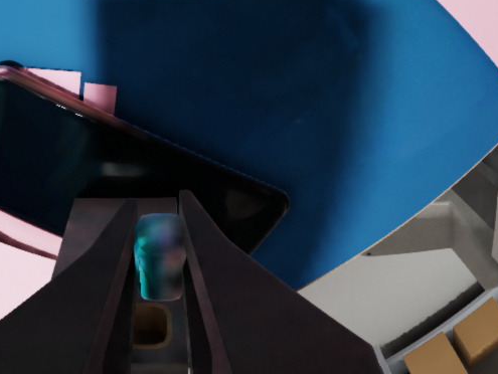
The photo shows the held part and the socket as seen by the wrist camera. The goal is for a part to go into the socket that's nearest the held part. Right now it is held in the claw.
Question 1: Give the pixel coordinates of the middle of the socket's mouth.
[144, 324]

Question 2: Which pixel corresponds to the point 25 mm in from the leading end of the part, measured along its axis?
[160, 235]

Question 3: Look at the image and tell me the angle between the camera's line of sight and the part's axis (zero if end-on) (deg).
35 degrees

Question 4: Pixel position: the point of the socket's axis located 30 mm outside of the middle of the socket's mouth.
[139, 268]

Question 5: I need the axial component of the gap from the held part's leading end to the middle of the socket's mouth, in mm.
15.4 mm

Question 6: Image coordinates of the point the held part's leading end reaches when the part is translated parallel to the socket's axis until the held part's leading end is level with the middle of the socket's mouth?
[162, 313]

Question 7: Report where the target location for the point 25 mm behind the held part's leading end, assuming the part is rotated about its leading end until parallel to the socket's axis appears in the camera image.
[159, 230]

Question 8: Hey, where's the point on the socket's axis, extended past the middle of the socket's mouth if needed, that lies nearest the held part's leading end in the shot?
[141, 299]

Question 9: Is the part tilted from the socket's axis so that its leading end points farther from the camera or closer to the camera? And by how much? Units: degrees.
farther, 4 degrees

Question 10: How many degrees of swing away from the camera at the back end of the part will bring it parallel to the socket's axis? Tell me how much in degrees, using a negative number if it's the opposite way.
4

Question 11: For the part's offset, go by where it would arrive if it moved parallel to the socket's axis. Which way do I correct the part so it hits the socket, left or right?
left

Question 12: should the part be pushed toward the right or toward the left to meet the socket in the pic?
toward the left

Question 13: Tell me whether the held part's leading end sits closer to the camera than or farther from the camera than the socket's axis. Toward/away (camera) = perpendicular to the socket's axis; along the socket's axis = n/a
farther

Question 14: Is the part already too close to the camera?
No

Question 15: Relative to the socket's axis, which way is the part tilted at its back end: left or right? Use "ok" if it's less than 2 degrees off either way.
ok

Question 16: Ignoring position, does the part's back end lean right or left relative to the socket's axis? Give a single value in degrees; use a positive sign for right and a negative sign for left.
0
